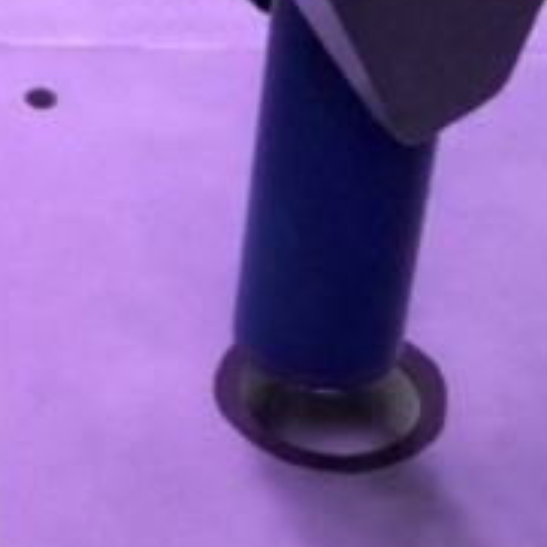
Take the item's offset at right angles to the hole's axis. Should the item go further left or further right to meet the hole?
right
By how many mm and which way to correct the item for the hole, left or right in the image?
2.1 mm right
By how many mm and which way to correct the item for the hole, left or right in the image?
2.1 mm right
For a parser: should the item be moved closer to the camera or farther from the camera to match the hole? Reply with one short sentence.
It should be moved farther from the camera.
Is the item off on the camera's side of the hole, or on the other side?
the camera's side
